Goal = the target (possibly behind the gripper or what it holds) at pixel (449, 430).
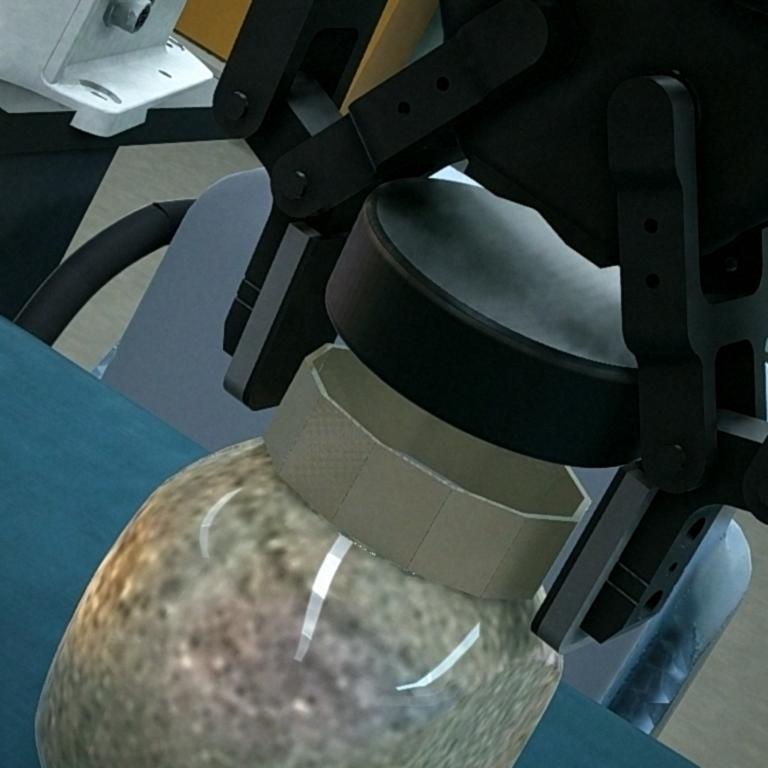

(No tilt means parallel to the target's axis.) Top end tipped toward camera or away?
toward

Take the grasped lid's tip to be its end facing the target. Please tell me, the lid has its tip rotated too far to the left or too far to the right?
Too far to the right.
